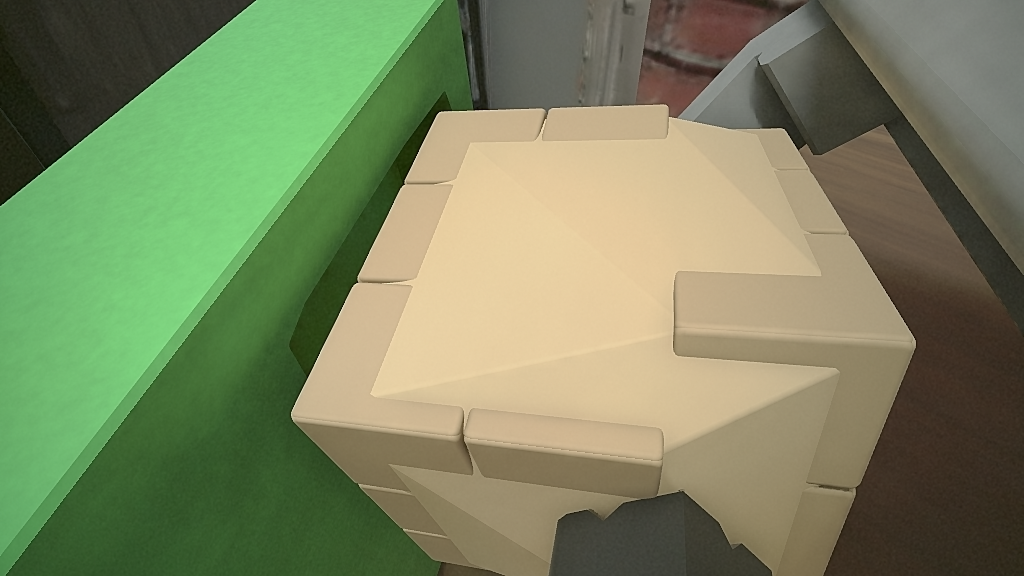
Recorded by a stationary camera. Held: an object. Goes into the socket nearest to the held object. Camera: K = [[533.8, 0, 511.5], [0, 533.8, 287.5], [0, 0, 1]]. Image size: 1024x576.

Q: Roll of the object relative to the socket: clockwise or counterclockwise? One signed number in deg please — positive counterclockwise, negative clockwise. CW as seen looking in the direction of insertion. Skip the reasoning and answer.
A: 0
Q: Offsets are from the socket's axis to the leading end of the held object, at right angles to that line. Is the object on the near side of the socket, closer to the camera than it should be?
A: Yes
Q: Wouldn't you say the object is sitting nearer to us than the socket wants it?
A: Yes
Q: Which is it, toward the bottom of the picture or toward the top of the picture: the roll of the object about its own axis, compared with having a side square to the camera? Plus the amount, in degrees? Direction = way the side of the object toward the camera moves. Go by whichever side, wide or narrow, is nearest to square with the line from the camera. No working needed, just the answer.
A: Up, 33°
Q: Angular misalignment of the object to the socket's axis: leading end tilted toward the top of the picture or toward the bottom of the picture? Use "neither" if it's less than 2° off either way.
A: Down
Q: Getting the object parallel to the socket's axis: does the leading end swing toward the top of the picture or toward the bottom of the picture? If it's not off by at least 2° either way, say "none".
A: Up
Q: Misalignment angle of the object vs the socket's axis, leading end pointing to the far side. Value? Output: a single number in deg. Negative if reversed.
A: 2
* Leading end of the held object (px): (434, 344)
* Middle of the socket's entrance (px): (421, 304)
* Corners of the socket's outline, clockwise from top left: (446, 78), (484, 285), (399, 509), (276, 348)
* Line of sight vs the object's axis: 68°
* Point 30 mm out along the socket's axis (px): (576, 331)
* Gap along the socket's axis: 8 mm
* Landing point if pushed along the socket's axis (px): (392, 336)
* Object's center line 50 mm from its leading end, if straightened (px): (747, 403)
